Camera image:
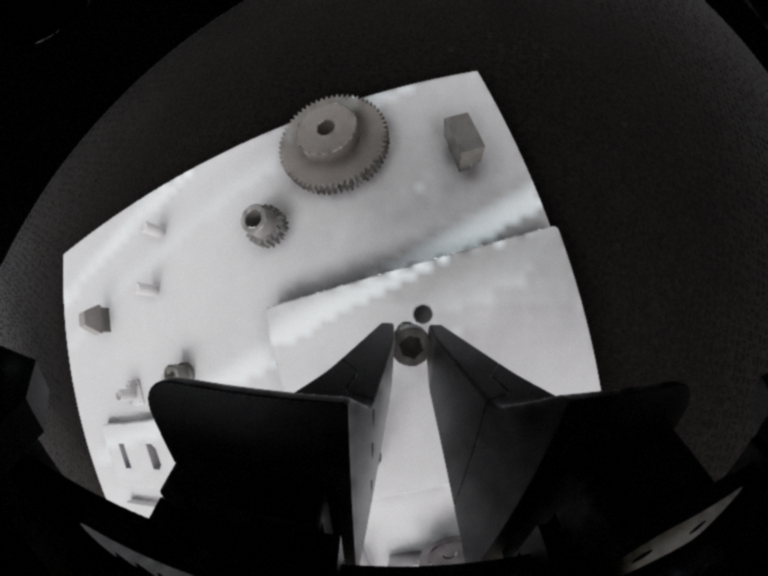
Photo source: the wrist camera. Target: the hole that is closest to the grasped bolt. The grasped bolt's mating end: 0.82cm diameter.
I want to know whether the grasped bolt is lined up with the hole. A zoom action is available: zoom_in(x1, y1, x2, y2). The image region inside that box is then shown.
zoom_in(350, 280, 450, 380)
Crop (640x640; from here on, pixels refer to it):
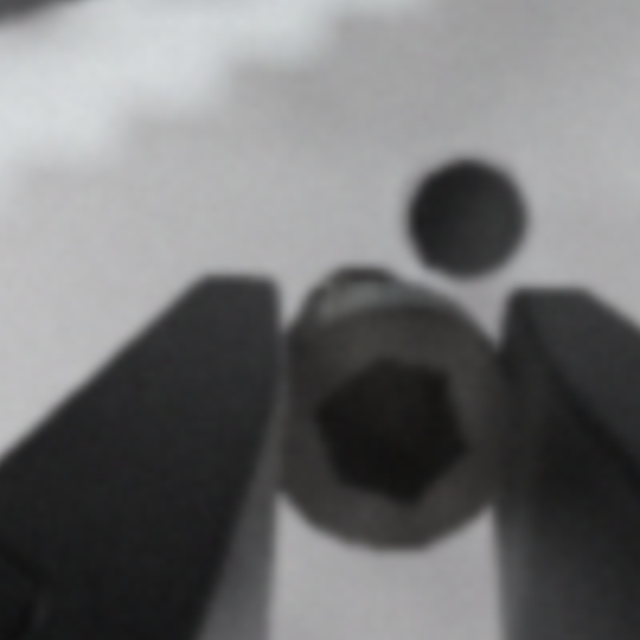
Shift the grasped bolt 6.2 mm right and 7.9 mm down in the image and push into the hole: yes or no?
No. That move goes the wrong way. Tilt the grasped bolt's tail end 7° left and 9° up in the image, pivoting on its leading end. Move the grasped bolt 6.2 mm right and 7.9 mm up in the image. Then slide it straight in.
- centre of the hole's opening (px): (463, 212)
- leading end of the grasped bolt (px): (360, 330)
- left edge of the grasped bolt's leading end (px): (293, 331)
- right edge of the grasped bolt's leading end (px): (426, 328)
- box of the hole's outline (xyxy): [399, 148, 527, 277]
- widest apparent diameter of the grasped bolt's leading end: 133 px
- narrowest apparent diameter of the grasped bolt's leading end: 128 px
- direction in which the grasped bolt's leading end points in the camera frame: [0.01, -0.04, 1.00]
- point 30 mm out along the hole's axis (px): (452, 193)
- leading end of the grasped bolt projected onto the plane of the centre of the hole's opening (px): (375, 326)
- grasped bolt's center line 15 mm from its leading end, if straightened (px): (341, 335)
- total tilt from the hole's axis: 12°
